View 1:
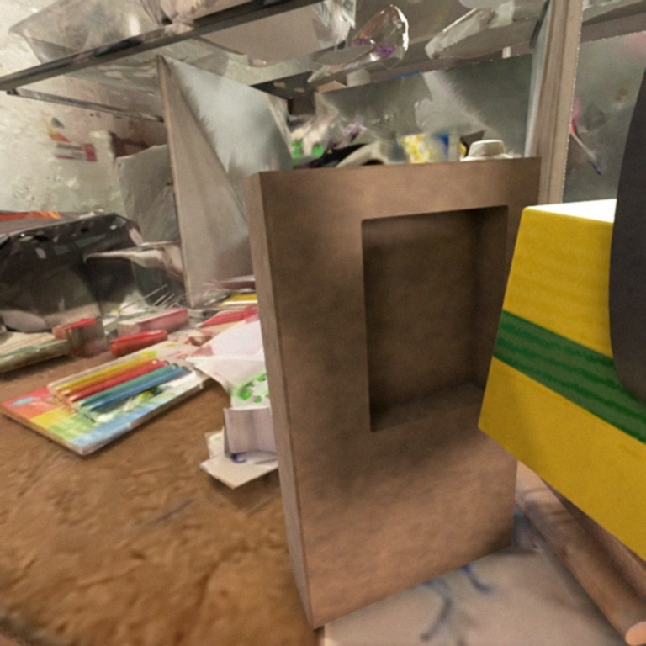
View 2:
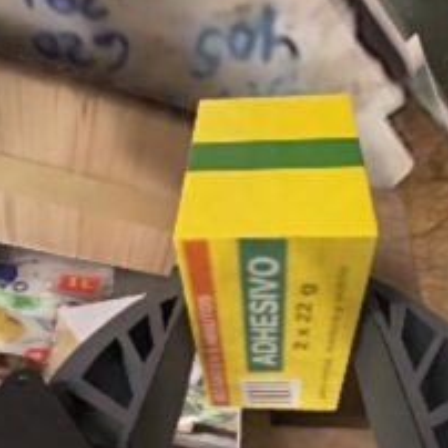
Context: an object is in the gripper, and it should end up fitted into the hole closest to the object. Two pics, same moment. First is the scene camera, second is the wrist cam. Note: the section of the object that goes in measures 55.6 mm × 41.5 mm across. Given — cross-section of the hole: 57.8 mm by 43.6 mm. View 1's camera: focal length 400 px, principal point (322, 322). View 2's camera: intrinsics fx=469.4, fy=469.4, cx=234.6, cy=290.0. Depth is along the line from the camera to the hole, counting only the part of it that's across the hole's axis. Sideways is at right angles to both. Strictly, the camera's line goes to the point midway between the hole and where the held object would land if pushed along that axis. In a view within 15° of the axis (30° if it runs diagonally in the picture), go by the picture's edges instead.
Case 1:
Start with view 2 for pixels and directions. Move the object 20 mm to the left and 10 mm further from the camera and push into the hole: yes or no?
No. That move goes the wrong way. Tilt the object's rear end 9 degrees to the right and 6 degrees nearer to the camera, pivoting on its leading end. Shift the object 20 mm to the right and 10 mm further from the camera. Then guide it straight in.
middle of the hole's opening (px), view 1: (438, 320)
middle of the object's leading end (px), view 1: (554, 315)
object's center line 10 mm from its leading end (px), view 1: (594, 331)
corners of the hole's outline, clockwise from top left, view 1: (360, 219), (508, 204), (497, 398), (370, 433)
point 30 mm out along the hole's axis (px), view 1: (525, 357)
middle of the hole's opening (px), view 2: (324, 354)
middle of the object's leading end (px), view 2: (272, 338)
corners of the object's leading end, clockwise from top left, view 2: (221, 281), (324, 280), (336, 411), (209, 409)
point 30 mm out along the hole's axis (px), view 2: (341, 320)
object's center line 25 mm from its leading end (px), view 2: (271, 295)
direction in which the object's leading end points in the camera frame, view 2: [0.07, 0.64, 0.76]
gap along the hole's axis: 17 mm
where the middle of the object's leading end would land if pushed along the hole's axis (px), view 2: (267, 356)
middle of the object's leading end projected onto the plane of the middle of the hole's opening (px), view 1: (505, 301)
